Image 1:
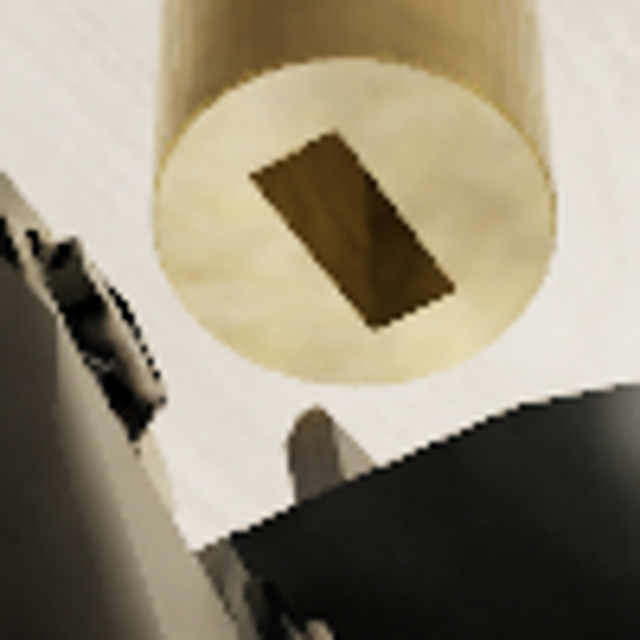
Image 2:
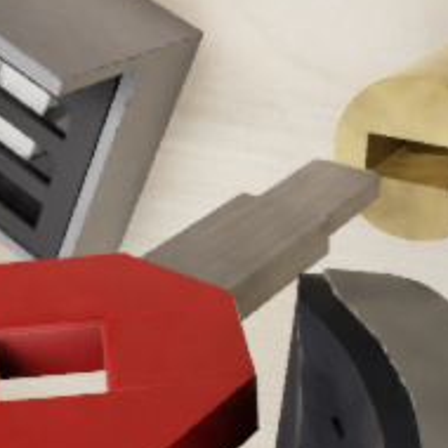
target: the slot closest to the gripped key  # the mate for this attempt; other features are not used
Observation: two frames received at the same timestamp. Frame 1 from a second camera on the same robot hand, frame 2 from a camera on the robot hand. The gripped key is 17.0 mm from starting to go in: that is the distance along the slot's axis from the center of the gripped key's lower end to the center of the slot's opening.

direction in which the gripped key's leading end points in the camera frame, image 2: [0.59, -0.28, 0.76]
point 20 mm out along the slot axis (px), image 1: [359, 432]
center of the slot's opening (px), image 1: [355, 234]
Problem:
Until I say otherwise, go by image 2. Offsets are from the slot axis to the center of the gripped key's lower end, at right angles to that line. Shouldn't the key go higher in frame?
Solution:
No
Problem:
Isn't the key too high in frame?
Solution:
Yes
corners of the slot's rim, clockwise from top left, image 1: [246, 175], [336, 127], [458, 290], [372, 332]
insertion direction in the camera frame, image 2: [0.50, -0.19, 0.84]
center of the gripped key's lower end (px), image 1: [345, 445]
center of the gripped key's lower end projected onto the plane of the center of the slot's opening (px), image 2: [396, 141]
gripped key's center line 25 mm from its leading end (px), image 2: [263, 237]
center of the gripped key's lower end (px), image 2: [355, 171]
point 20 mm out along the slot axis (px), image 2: [364, 198]
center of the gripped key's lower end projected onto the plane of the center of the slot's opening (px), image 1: [343, 279]
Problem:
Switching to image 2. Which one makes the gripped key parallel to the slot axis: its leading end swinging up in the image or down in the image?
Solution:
down
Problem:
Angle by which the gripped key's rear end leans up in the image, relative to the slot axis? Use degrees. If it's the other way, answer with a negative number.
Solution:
-6
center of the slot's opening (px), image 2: [410, 161]
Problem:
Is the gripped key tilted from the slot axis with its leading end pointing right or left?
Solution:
right
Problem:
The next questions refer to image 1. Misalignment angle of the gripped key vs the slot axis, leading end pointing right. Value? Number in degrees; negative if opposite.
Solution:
-9
